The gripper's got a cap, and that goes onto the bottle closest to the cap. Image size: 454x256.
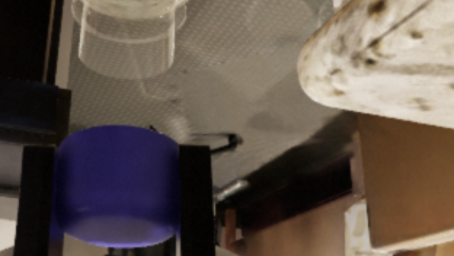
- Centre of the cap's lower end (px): [121, 154]
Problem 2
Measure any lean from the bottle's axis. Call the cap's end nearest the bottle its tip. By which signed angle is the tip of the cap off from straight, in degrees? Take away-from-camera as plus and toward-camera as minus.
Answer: +7°
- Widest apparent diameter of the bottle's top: 95 px
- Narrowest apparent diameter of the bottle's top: 46 px
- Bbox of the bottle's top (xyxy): [78, 32, 173, 79]
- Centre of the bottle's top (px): [126, 57]
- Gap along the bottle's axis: 28 mm
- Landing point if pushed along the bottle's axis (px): [127, 54]
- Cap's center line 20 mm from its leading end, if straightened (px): [116, 234]
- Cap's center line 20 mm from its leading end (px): [117, 232]
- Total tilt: 7°
